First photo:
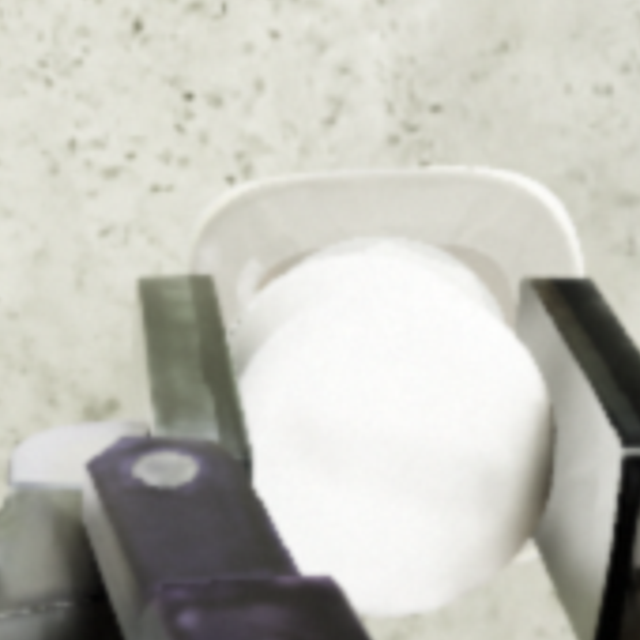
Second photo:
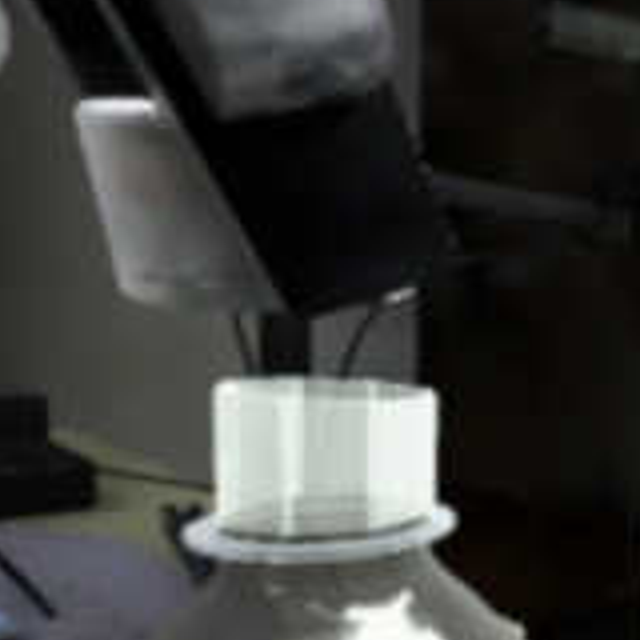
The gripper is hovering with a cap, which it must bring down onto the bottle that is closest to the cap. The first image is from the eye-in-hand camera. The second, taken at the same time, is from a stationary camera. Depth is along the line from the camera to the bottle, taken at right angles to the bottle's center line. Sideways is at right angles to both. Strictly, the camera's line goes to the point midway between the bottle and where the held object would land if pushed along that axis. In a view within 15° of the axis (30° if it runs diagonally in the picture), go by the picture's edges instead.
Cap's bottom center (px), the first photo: (359, 407)
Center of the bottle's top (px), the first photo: (390, 362)
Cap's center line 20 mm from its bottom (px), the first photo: (390, 447)
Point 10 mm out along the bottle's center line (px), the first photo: (391, 360)
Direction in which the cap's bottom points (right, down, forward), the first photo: [0.01, -0.01, 1.00]
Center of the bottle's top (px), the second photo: (334, 388)
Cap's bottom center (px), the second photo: (282, 287)
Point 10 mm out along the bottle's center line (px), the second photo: (334, 320)
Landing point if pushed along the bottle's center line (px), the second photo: (283, 385)
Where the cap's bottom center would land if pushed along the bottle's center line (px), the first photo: (360, 406)

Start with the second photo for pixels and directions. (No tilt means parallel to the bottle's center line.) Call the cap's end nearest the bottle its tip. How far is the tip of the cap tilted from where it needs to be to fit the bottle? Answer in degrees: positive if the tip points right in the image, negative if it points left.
+7°

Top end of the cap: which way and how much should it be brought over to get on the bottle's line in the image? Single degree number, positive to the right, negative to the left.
7°

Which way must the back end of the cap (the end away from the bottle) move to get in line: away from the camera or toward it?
Away from the camera

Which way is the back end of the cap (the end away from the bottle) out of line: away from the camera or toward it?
Toward it
